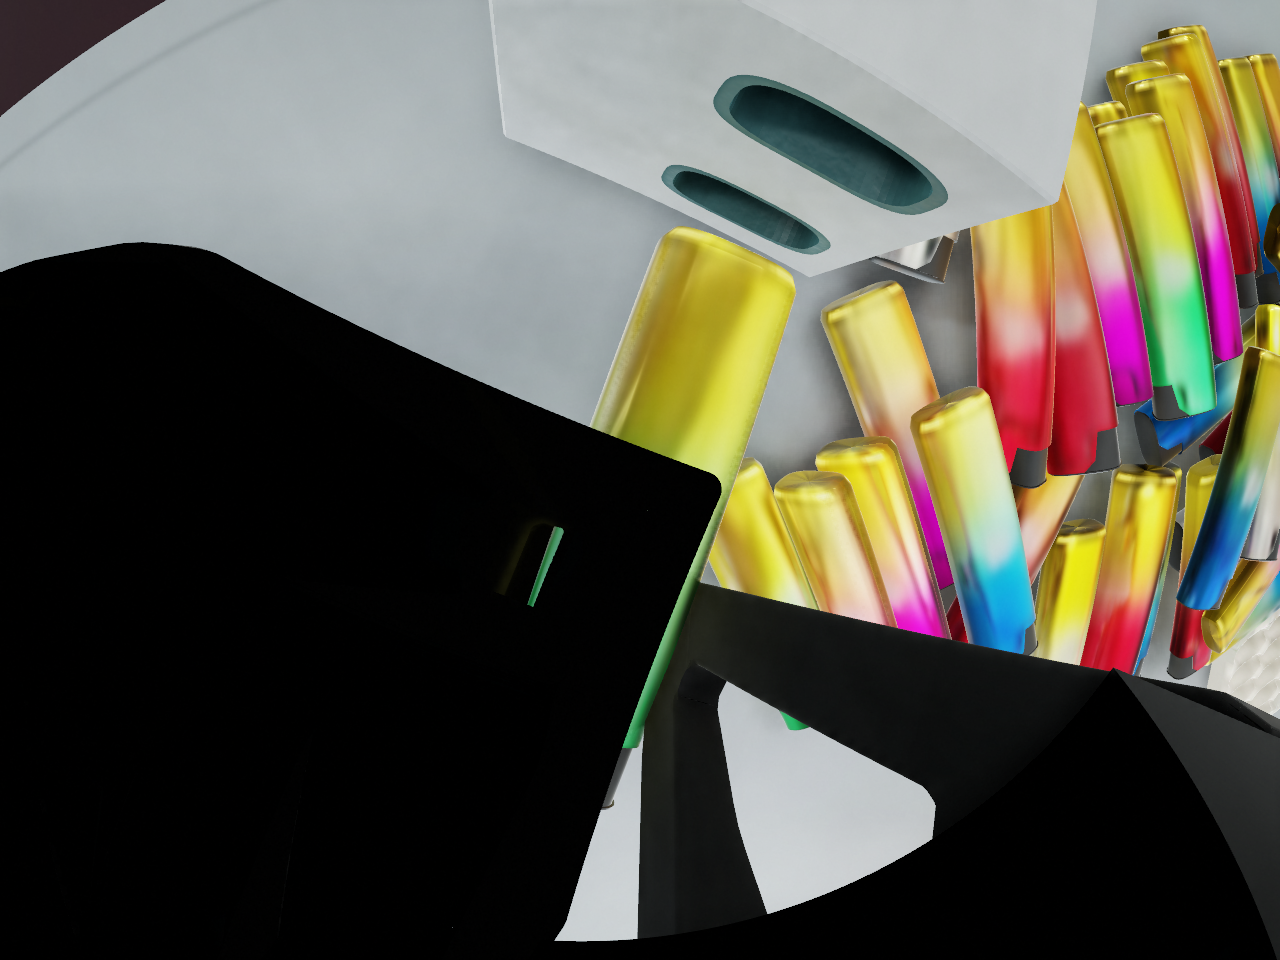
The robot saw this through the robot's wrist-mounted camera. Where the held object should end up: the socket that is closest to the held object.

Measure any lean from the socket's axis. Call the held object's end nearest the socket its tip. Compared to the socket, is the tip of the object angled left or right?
Left.
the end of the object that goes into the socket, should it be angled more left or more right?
right
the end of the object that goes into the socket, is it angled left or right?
left
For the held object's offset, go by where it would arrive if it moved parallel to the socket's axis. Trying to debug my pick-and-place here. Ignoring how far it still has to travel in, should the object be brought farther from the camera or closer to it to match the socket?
Farther
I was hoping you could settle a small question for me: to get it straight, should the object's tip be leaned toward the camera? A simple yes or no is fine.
Yes
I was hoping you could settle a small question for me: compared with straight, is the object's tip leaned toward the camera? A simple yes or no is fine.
No
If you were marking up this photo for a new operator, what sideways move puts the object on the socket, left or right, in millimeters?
Left, 0.6 mm
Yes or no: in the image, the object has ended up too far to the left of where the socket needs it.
No
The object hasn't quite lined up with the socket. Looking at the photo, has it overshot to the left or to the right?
It has overshot to the right.
